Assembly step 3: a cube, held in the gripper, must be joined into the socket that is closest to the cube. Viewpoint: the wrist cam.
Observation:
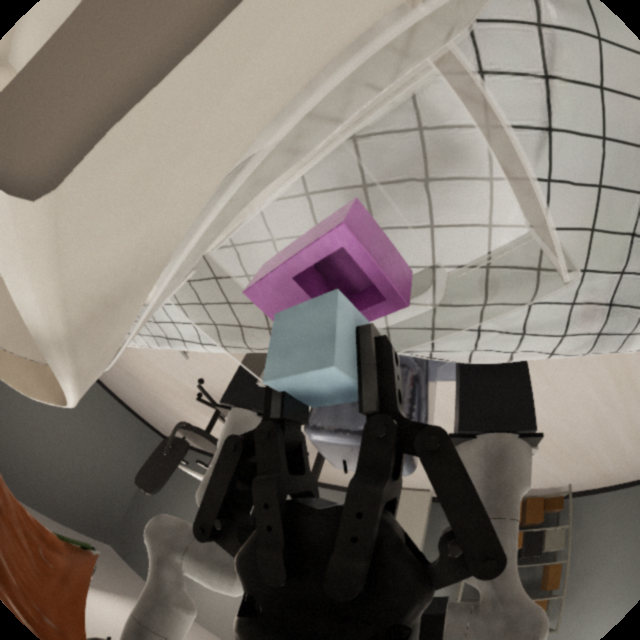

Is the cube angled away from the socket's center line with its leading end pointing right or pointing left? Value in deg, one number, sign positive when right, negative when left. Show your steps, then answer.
Leading end at (326, 321)
30 mm back along its center line: (322, 380)
If it were straight, that would be at (306, 372)
The difference has a component of 18.2 px right
At about 2.42 px/mm, that's 18.2 / 2.42 = 7.5 mm
Its tail end leans asin(7.5 / 30) = 14° that way, so its leading end points left
Answer: -14

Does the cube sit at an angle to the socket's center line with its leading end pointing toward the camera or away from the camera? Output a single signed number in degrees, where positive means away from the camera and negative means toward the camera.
-6

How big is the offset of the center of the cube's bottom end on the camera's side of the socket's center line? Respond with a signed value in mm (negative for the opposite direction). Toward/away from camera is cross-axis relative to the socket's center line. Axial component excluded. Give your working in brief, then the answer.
Leading end at (326, 321), socket at (338, 288)
Gap along the axis ≈ 23.0 mm
Pushed straight in, it lands at (338, 291)
Its miss has a component of 2.2 px away from the camera
Scale that way ≈ 1.43 px/mm
Offset = 2.2 / 1.43 = 1.5 mm
Answer: -1.5

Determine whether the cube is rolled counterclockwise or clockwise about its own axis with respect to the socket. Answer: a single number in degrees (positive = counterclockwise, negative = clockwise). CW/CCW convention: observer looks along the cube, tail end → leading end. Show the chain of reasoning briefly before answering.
Across its leading end, its midline runs from (297, 331) to (359, 310)
Matched to the socket, that would run from (301, 333) to (355, 307)
So it's rolled about 9° clockwise
Answer: -9

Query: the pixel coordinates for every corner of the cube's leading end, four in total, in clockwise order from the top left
(274, 313), (337, 287), (376, 329), (318, 346)

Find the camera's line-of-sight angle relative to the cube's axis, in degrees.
56

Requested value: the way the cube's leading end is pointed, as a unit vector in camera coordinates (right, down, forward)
[0.07, -0.82, 0.57]
